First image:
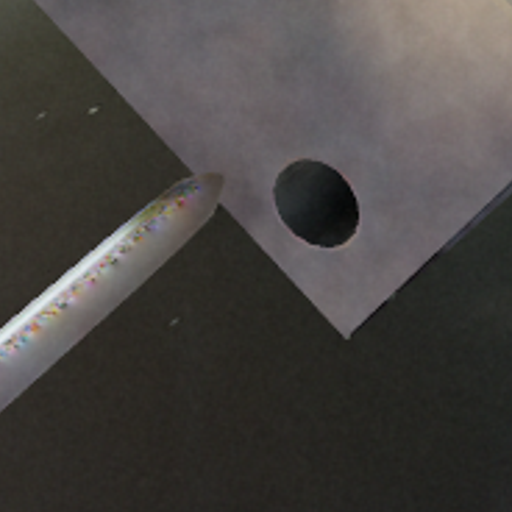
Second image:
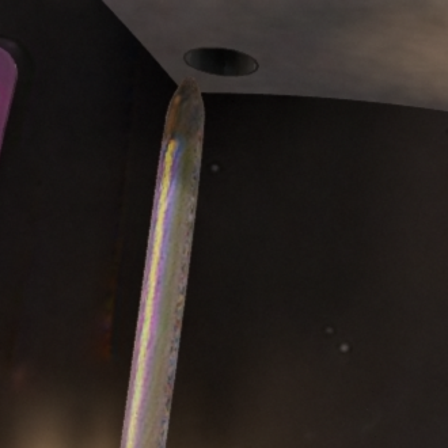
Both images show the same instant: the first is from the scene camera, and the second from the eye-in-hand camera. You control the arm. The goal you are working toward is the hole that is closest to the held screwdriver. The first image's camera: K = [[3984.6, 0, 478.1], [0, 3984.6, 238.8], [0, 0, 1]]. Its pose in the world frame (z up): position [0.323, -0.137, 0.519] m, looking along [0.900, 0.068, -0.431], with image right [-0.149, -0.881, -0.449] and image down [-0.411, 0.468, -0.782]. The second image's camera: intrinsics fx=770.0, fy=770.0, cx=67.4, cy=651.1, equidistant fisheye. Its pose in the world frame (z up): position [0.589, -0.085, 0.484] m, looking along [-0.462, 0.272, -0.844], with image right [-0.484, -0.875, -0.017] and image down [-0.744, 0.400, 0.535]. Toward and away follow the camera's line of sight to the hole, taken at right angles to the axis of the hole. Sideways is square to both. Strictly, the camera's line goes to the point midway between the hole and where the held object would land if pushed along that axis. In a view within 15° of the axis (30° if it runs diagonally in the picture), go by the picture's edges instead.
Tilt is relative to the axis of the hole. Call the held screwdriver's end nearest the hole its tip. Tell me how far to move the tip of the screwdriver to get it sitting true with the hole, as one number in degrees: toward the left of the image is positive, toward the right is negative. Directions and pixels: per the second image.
2°
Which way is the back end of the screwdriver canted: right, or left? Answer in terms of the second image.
It's canted left.
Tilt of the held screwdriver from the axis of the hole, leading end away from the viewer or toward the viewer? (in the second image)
Toward
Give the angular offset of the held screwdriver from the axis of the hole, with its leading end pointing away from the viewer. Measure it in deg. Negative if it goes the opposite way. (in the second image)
-2
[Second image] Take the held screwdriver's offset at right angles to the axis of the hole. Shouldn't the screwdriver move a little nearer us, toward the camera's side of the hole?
No
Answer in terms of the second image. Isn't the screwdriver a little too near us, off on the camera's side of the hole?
Yes
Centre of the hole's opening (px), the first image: (315, 203)
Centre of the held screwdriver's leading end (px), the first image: (220, 177)
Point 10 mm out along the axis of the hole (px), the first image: (247, 259)
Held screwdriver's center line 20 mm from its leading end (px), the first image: (73, 302)
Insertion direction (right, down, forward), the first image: [0.47, -0.42, 0.77]
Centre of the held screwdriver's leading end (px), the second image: (190, 77)
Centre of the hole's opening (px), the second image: (220, 62)
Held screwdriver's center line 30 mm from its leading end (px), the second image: (151, 353)
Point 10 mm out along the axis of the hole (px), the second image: (213, 141)
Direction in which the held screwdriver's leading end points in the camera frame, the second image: [0.13, -0.92, -0.38]
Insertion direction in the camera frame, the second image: [0.11, -0.93, -0.34]
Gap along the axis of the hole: 0.0048 m
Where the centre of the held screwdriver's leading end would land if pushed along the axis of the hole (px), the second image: (194, 37)
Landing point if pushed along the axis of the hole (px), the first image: (253, 151)
